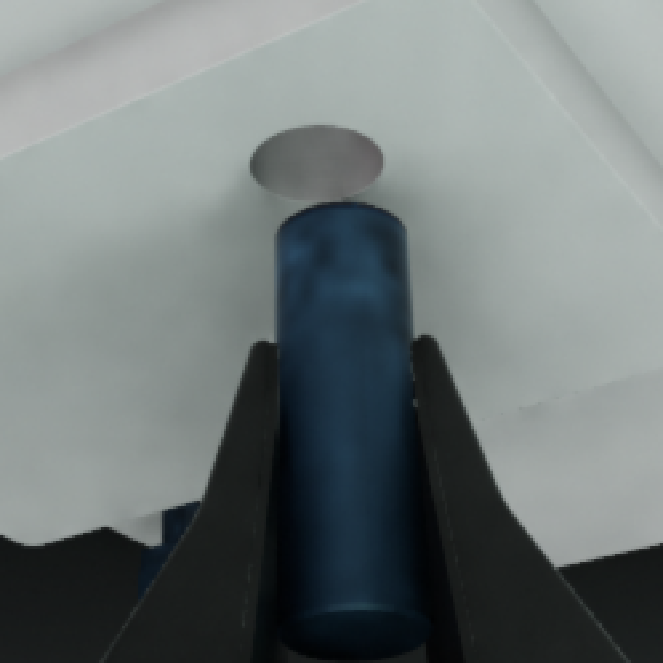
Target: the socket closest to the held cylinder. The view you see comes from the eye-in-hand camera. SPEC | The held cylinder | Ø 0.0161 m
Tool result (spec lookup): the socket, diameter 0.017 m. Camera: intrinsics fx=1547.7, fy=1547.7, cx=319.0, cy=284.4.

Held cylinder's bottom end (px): (341, 237)
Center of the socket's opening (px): (317, 165)
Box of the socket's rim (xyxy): [250, 126, 382, 202]
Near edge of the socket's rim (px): (315, 126)
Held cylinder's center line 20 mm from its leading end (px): (346, 383)
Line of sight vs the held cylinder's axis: 55°
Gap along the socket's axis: 16 mm
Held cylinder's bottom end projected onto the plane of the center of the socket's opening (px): (336, 131)

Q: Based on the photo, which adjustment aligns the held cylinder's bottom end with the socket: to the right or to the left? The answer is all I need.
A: Left

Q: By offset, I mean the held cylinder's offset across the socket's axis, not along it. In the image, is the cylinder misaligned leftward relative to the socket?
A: No

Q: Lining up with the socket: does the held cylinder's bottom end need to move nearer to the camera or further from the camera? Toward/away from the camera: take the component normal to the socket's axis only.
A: Further

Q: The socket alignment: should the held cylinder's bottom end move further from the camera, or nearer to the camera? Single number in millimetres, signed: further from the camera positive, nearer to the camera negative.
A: 7

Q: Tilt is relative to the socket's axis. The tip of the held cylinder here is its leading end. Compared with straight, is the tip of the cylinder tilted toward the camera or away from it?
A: The tip is tilted 3° away from the camera.

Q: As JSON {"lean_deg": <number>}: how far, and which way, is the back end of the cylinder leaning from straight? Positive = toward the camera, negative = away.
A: {"lean_deg": 3}

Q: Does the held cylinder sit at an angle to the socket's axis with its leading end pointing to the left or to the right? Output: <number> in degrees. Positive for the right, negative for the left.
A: 1
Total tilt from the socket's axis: 3°
